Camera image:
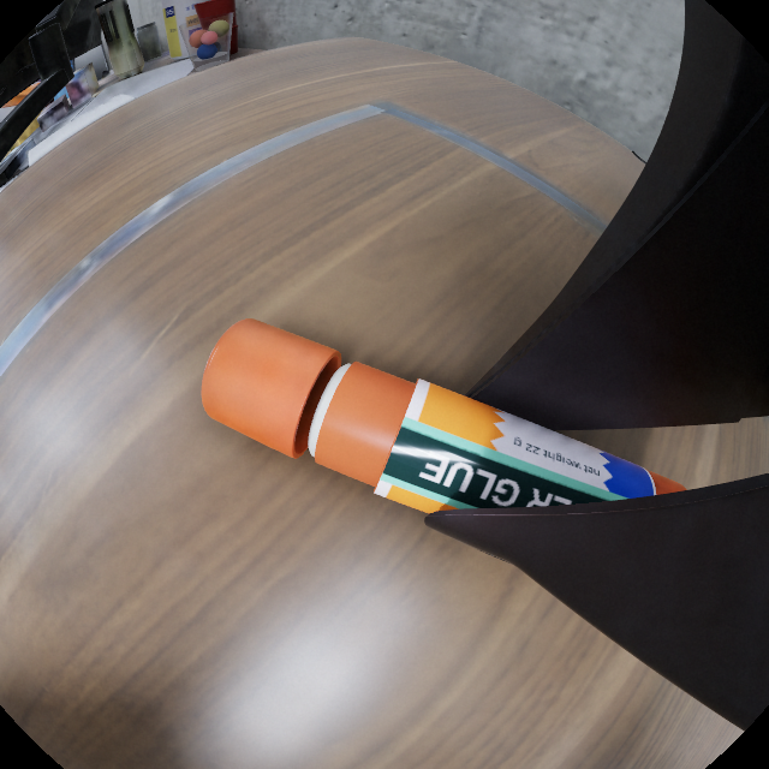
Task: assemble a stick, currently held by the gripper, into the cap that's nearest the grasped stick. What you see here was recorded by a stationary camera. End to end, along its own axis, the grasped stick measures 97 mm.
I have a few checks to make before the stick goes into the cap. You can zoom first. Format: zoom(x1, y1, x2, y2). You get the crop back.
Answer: zoom(230, 200, 710, 680)
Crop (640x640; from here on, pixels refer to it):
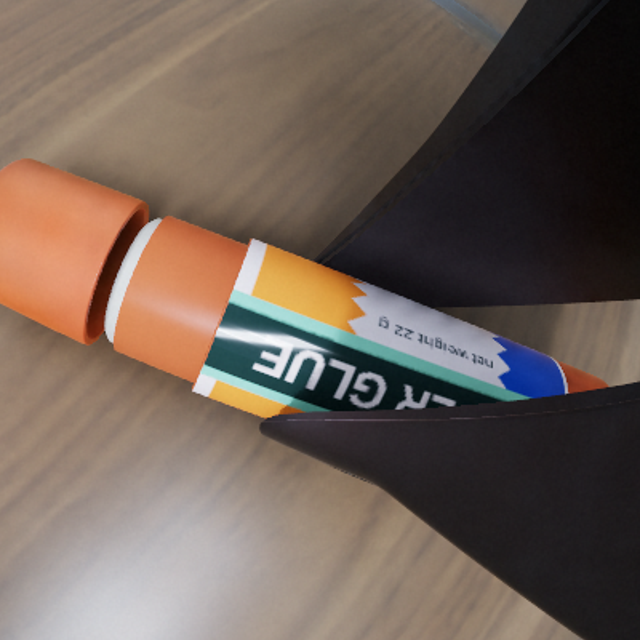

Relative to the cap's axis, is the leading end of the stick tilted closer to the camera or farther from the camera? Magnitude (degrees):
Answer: Farther, 1.9°

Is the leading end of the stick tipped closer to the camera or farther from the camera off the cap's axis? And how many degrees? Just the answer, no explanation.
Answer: Farther, 1.9°

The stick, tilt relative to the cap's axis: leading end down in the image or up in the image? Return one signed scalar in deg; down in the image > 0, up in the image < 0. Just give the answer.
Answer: 0.4
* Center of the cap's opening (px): (118, 274)
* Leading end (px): (131, 278)
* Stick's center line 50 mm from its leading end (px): (397, 379)
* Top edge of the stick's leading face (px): (156, 217)
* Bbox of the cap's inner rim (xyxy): [86, 208, 147, 339]
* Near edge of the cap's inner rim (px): (103, 268)
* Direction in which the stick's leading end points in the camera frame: [-0.93, -0.36, 0.08]
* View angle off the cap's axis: 78.3°
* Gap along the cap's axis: 2.7 mm
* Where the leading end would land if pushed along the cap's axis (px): (116, 272)
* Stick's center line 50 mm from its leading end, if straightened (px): (393, 379)
